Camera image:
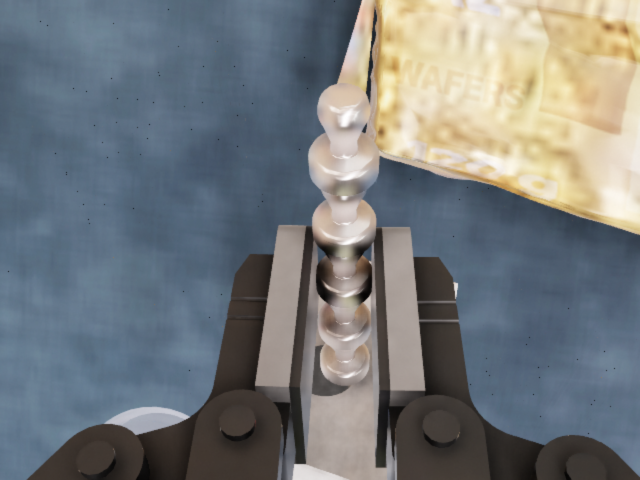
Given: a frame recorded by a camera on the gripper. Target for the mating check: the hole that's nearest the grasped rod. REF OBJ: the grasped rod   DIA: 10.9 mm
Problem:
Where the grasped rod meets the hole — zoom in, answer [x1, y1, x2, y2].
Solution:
[220, 200, 460, 440]
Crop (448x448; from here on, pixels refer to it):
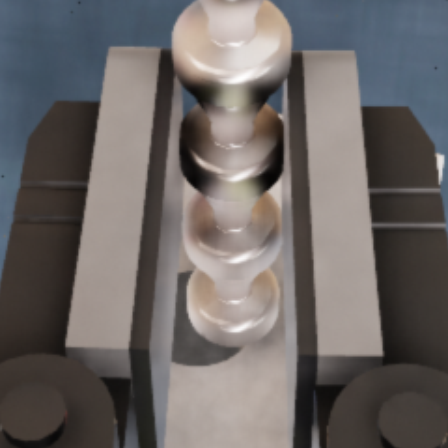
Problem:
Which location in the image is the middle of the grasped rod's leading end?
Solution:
(232,308)
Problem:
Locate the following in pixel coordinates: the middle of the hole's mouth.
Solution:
(197,316)
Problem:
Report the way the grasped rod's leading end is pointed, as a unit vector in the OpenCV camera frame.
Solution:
[0.03, 0.62, 0.79]
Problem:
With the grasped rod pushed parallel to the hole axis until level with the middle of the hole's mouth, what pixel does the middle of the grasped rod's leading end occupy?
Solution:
(233,316)
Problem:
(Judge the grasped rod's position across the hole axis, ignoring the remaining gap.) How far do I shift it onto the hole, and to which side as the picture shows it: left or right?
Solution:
4 mm to the left
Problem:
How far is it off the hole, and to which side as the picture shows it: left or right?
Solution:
4 mm to the right
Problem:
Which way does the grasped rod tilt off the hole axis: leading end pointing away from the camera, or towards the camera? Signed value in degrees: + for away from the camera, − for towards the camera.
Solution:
8
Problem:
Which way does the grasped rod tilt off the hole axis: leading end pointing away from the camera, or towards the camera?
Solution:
Away
